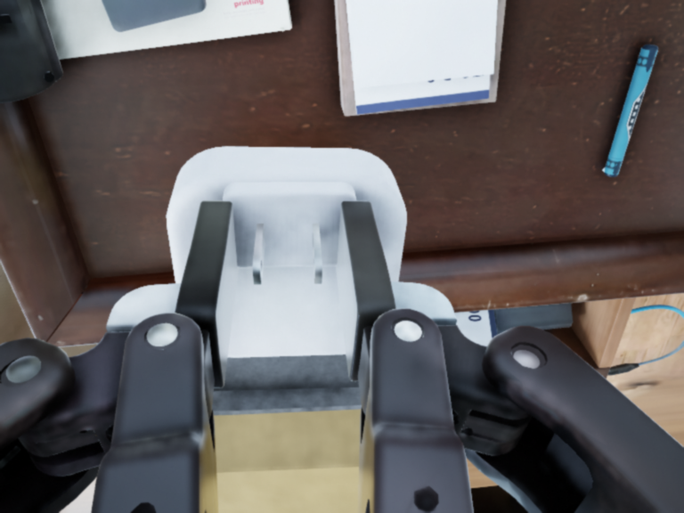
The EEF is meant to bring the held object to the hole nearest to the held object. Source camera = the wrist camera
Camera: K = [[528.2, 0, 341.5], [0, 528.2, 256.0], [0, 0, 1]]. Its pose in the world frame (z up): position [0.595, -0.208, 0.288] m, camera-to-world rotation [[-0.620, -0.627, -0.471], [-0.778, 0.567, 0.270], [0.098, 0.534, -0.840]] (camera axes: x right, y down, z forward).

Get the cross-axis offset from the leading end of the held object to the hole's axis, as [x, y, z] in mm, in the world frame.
[-1.4, -1.6, -12.0]
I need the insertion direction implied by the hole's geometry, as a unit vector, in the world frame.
[-0.75, 0.67, 0.00]
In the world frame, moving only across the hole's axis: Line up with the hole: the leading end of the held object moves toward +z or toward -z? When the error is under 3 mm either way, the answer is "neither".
-z
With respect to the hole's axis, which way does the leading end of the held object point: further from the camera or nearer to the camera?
Further
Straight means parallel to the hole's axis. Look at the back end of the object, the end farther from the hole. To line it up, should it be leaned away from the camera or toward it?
Away
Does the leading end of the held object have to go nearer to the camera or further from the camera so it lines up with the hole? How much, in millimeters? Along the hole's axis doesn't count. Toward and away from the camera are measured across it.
12.0 mm further
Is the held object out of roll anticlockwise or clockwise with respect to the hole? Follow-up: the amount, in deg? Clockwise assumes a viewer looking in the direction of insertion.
0 degrees
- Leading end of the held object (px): [288, 333]
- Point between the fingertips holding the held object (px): [288, 235]
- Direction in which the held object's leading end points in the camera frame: [-0.06, 0.78, 0.62]
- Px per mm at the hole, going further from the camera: 2.0
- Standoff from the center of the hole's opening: 32.5 mm
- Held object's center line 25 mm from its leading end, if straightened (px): [288, 266]
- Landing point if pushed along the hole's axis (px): [288, 406]
